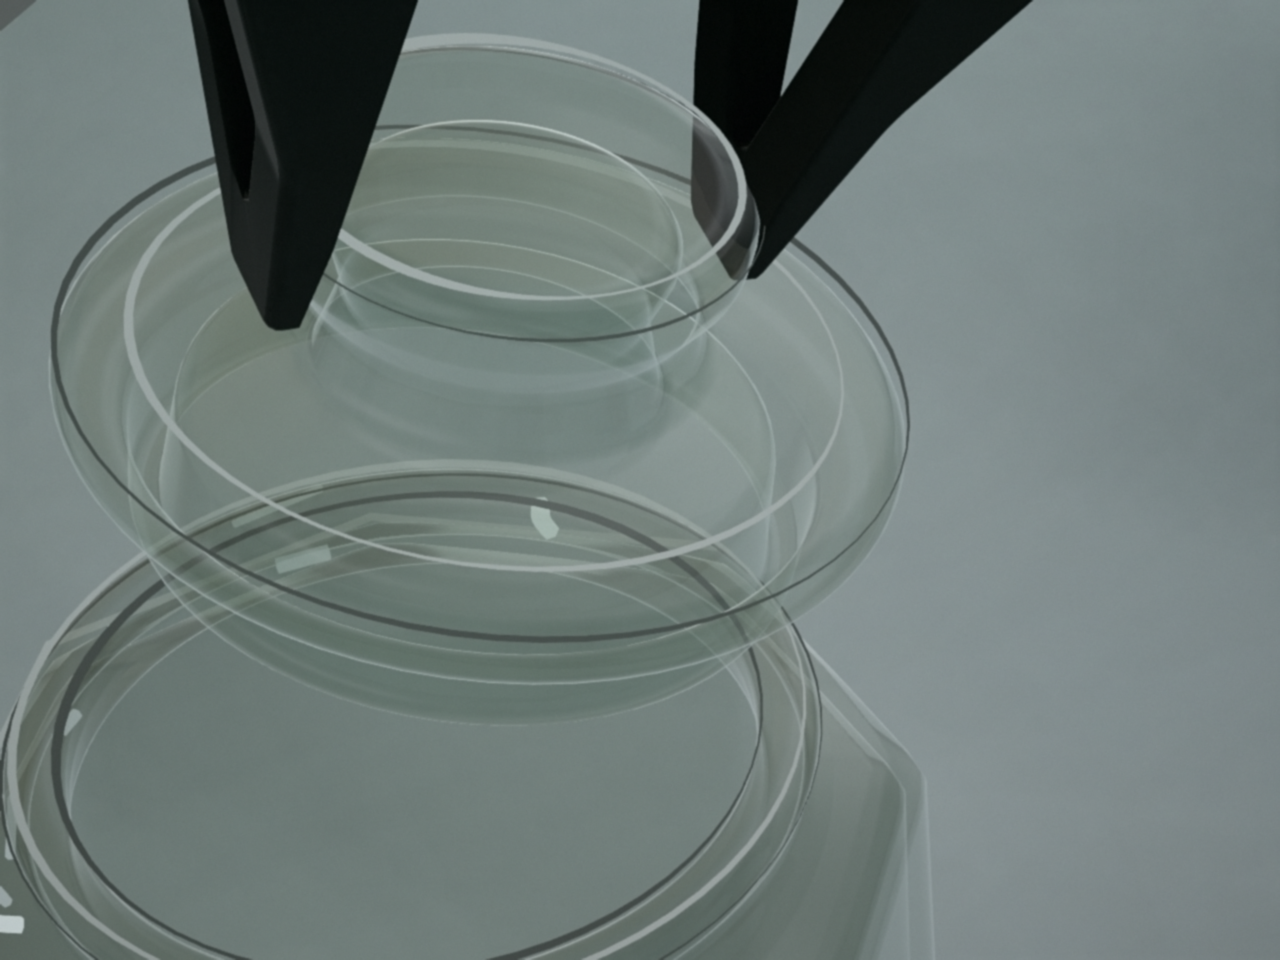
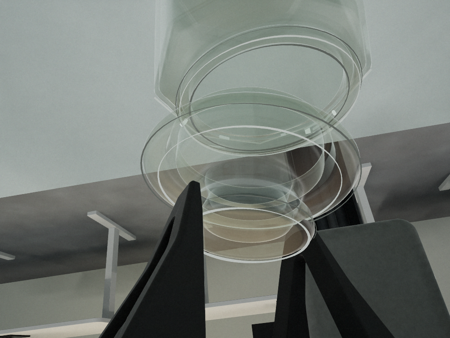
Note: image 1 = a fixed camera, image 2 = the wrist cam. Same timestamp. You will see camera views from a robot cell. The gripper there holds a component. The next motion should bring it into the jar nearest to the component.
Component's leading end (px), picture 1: [463, 515]
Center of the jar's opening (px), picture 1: [412, 721]
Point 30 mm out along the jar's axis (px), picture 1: [385, 524]
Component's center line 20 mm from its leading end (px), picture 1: [483, 374]
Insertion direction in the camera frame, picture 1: [0.07, 0.77, 0.64]
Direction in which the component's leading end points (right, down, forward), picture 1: [-0.13, 0.79, 0.59]
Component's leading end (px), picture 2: [249, 146]
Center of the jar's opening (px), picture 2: [268, 108]
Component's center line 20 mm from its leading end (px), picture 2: [248, 180]
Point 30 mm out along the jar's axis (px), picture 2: [277, 157]
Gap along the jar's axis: 22.3 mm
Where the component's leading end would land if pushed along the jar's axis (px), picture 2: [244, 110]
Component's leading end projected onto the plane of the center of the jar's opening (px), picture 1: [480, 660]

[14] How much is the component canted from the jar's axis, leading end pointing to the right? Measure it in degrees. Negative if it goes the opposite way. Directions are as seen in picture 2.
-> 8

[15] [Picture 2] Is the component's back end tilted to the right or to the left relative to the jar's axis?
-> Left

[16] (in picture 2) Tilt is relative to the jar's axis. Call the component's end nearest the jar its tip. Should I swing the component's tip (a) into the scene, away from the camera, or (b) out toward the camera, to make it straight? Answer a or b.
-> b

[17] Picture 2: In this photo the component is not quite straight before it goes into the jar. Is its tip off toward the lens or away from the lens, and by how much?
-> Away from the lens, 9°

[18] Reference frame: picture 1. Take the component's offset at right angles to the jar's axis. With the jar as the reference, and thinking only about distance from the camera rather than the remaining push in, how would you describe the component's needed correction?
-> Closer to the camera
